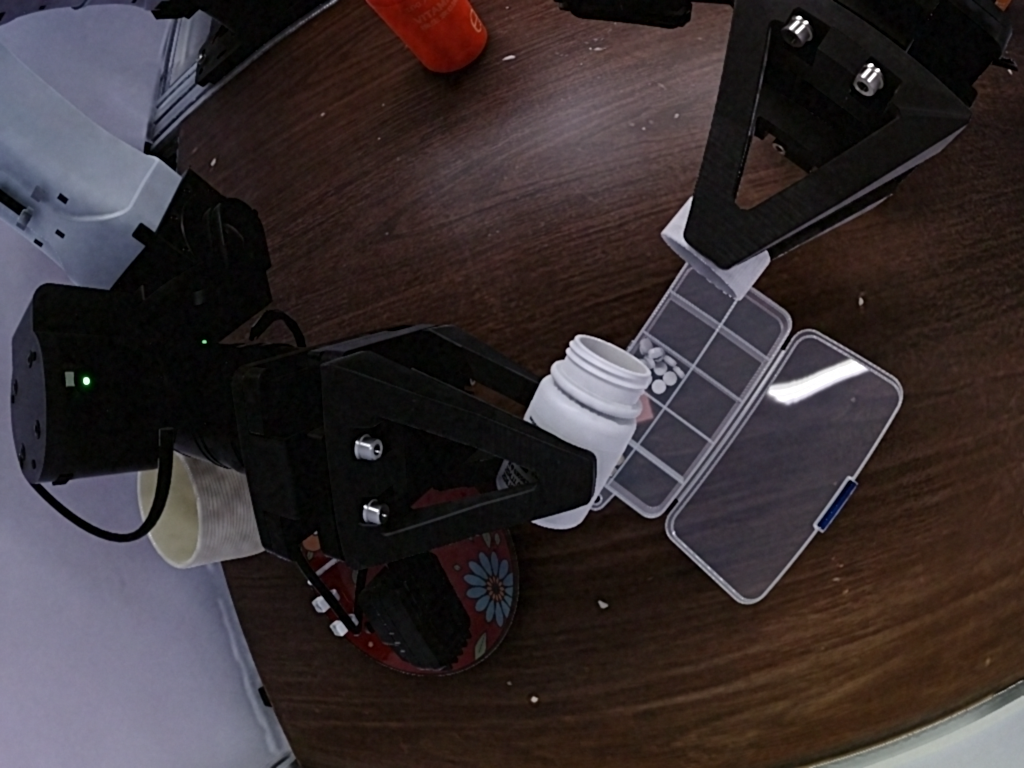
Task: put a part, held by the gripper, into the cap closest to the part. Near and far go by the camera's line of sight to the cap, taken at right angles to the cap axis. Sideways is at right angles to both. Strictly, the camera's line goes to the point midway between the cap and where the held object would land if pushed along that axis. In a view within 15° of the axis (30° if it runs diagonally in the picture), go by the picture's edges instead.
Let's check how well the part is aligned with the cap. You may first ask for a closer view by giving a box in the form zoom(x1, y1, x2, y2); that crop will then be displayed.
zoom(480, 140, 790, 450)
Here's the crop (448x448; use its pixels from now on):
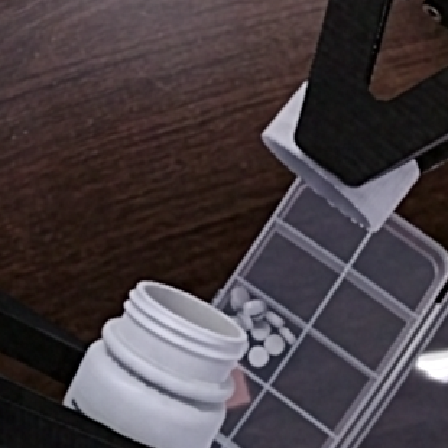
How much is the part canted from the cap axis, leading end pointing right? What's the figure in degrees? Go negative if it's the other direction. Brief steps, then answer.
Leading end at (193, 310)
20 mm back along its center line: (151, 392)
If it were straight, that would be at (132, 382)
The difference has a component of 21.9 px right
At about 4.73 px/mm, that's 21.9 / 4.73 = 4.6 mm
Its rear end leans asin(4.6 / 20) = 13° that way, so its leading end points left
Answer: -13
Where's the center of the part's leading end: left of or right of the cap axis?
Left
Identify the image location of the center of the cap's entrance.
(318, 183)
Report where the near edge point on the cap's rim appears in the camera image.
(324, 177)
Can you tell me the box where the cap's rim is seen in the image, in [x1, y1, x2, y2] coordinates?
[266, 139, 370, 228]
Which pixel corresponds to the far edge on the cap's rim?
(313, 188)
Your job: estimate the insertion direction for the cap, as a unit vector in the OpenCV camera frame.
[0.60, -0.74, -0.30]
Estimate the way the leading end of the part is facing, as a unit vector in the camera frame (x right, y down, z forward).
[0.38, -0.86, -0.35]
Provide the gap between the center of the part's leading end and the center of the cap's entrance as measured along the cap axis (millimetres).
36.0 mm
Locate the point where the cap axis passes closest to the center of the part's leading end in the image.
(205, 320)
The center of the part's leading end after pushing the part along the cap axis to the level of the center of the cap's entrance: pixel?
(306, 173)
